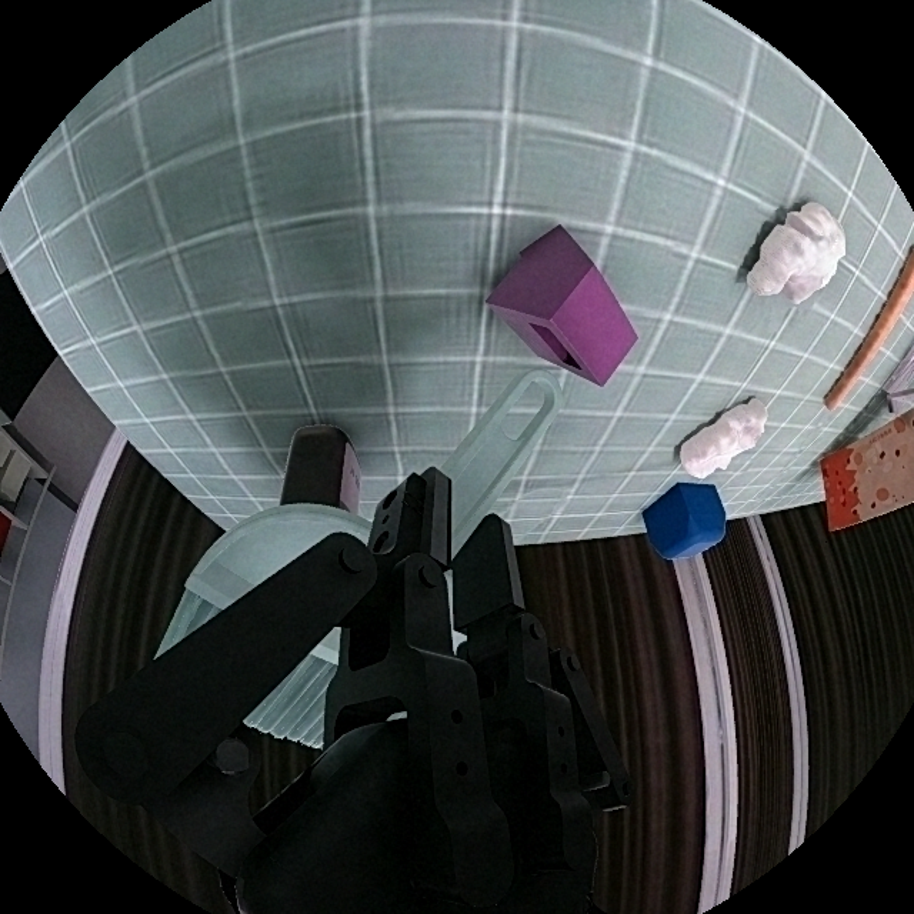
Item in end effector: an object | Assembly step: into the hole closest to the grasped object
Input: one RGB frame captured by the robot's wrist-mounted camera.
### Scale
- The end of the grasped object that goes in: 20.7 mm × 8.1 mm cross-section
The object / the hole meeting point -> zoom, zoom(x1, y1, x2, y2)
zoom(360, 260, 620, 520)
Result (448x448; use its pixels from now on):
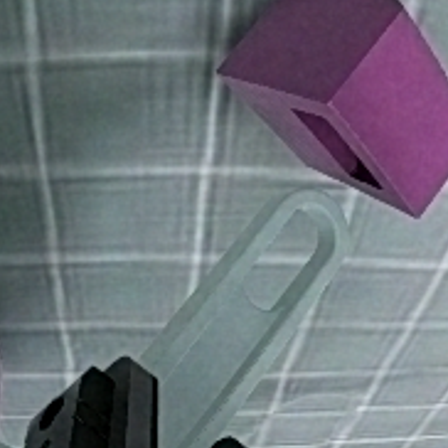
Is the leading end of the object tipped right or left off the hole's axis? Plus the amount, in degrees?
1° left
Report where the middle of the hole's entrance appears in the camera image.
(338, 149)
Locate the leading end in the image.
(329, 202)
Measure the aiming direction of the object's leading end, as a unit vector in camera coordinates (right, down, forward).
[0.62, -0.78, 0.08]
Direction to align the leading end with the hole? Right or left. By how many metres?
0.0051 m left
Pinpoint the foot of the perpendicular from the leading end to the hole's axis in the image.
(313, 182)
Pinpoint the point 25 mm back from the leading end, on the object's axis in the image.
(261, 291)
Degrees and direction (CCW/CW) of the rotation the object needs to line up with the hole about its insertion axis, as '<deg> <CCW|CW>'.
14 CW
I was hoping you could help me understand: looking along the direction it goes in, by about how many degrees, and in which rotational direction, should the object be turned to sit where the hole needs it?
14° clockwise
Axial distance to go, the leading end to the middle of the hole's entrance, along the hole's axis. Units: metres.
0.0090 m
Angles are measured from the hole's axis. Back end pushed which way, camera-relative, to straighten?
Away from the camera.
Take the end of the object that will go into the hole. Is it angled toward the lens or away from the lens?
Away from the lens
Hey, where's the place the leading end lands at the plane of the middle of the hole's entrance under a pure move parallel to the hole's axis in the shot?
(353, 170)
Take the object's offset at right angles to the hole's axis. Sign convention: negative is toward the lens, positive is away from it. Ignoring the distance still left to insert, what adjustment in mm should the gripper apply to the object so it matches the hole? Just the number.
-6.3
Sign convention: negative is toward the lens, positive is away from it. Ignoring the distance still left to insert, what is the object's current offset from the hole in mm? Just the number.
6.3
